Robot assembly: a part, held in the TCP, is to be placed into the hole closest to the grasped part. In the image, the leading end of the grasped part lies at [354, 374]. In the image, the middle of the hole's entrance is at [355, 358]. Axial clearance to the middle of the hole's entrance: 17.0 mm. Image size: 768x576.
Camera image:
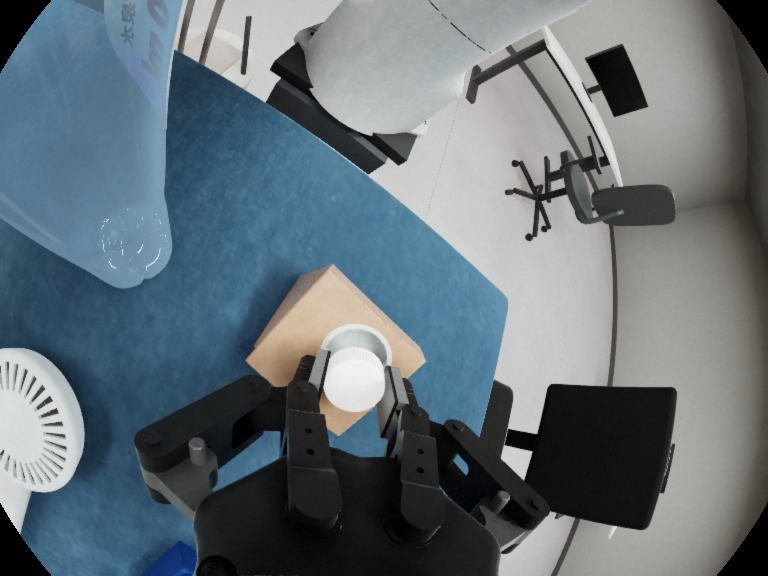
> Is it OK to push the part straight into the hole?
Yes. It's lined up and straight, so push it straight in.
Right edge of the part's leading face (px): [383, 375]
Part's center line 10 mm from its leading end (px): [354, 382]
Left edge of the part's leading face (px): [324, 371]
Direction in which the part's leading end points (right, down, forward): [-0.08, -0.19, 0.98]
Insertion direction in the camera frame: [-0.06, -0.20, 0.98]
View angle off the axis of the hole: 24.8°
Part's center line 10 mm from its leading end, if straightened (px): [353, 383]
